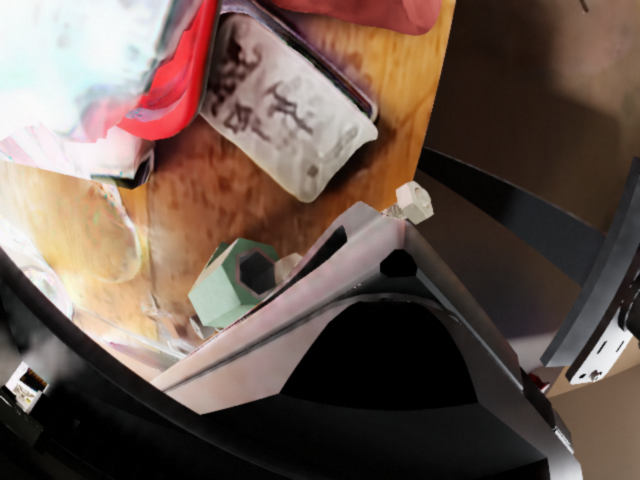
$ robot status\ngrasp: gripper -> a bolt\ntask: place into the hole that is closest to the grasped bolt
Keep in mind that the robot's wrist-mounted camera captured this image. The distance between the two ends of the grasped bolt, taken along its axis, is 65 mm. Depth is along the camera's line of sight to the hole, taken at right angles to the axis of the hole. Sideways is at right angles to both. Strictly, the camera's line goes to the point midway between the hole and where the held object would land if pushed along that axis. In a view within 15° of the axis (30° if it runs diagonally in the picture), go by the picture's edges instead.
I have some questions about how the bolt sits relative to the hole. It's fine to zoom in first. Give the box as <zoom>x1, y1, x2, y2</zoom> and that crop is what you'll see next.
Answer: <zoom>220, 220, 390, 390</zoom>
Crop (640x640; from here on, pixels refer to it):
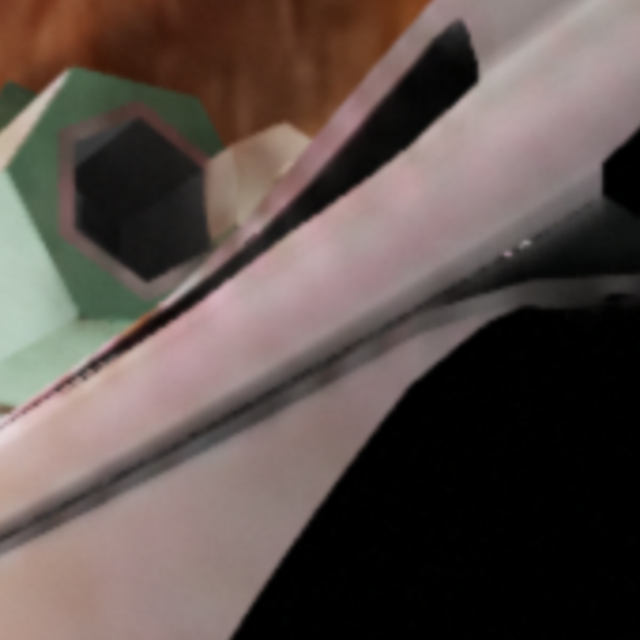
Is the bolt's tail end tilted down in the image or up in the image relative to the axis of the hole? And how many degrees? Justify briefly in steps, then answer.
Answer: Leading end at [261, 213]
10 mm back along its center line: [318, 180]
If it were straight, that would be at [318, 180]
The difference has a component of 0.0 px down in the image
At about 9.83 px/mm, that's 0.0 / 9.83 = 0.0 mm
Its tail end leans asin(0.0 / 10) = 0° that way
Final answer: 0 degrees
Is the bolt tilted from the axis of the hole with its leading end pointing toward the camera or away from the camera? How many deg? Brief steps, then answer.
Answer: If it were straight, the bolt would be seen about 42° from end-on
It's seen about 42° from end-on
Its tail end leans 42 - 42 = 0°
Final answer: 0 degrees
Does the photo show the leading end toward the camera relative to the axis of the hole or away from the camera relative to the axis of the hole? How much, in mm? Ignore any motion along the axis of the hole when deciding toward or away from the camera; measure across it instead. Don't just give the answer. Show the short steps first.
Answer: Leading end at [261, 213], hole at [142, 197]
Gap along the axis ≈ 2.0 mm
Pushed straight in, it lands at [250, 219]
Its miss has a component of 79.7 px away from the camera
Scale that way ≈ 7.26 px/mm
Offset = 79.7 / 7.26 = 11.0 mm
Final answer: away, 11.0 mm
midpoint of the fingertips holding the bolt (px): [546, 31]
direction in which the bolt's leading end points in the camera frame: [-0.64, 0.42, 0.64]
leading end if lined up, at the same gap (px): [152, 190]
